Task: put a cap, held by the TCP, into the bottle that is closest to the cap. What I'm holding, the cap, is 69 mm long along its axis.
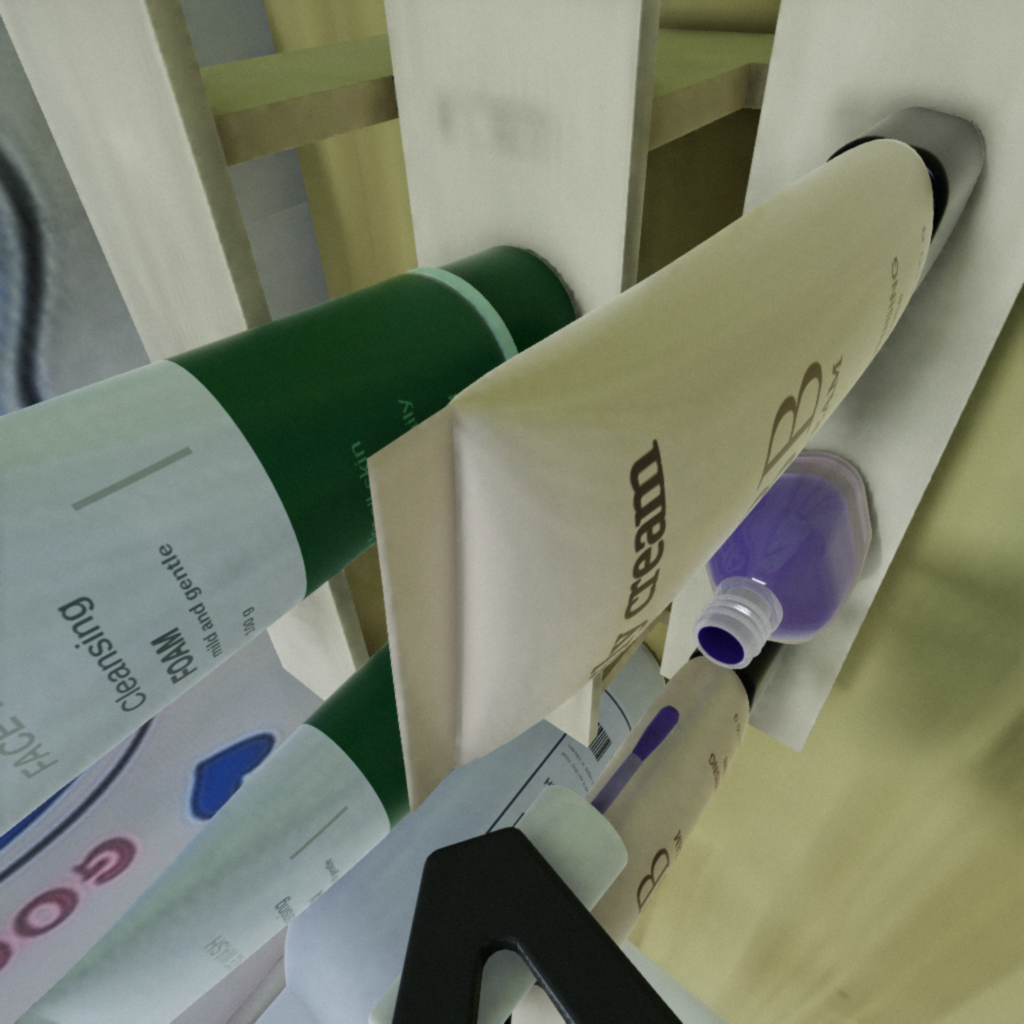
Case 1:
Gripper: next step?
Swing the cap's rear end 3° right, pivoting on its leading end. Shift the cap 0.0083 m towards the camera. Then slide it straight in.
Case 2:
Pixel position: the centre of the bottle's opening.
x=720, y=645
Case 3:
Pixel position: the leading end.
x=672, y=711
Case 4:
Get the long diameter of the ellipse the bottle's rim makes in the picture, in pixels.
51 px
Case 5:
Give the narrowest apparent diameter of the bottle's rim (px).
29 px
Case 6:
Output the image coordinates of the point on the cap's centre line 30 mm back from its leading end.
x=576, y=835
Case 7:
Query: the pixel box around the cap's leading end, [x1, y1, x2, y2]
[663, 702, 682, 719]
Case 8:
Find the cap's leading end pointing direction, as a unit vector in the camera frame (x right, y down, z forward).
[0.66, -0.52, 0.55]
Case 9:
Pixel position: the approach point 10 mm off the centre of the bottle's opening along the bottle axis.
x=695, y=681
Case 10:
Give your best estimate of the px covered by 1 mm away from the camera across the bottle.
3.3
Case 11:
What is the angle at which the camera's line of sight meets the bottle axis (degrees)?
52°
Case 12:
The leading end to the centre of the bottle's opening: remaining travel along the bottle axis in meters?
0.0127 m
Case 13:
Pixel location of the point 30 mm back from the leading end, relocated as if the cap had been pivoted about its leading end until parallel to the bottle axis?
x=583, y=841
